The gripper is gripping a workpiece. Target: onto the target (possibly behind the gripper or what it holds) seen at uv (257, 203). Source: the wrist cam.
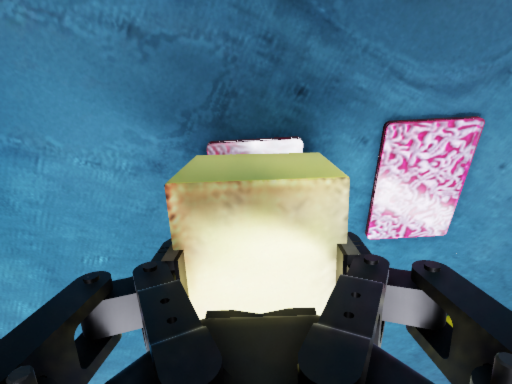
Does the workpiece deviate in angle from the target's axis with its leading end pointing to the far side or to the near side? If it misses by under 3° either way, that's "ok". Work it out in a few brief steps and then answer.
Leading end at (260, 213)
50 mm back along its center line: (261, 251)
If it were straight, that would be at (264, 274)
The difference has a component of 20.5 px to the near side
At about 1.56 px/mm, that's 20.5 / 1.56 = 13.1 mm
Its back end leans asin(13.1 / 50) = 15° that way, so its leading end points to the far side
Answer: far side

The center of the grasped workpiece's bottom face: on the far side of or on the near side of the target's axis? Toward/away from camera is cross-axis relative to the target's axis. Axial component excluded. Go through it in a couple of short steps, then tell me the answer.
Leading end at (260, 213), target at (257, 203)
Gap along the axis ≈ 17.8 mm
Pushed straight on, it lands at (259, 198)
Its miss has a component of 4.8 px to the near side
Scale that way ≈ 1.26 px/mm
Offset = 4.8 / 1.26 = 3.8 mm
Answer: near side

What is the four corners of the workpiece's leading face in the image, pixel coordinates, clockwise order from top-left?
(195, 155), (320, 149), (318, 266), (206, 270)

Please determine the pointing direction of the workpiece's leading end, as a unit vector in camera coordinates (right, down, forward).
[0.00, -0.28, 0.96]

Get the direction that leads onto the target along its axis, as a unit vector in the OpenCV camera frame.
[-0.03, -0.52, 0.85]

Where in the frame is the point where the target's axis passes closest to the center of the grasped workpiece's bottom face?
(258, 218)
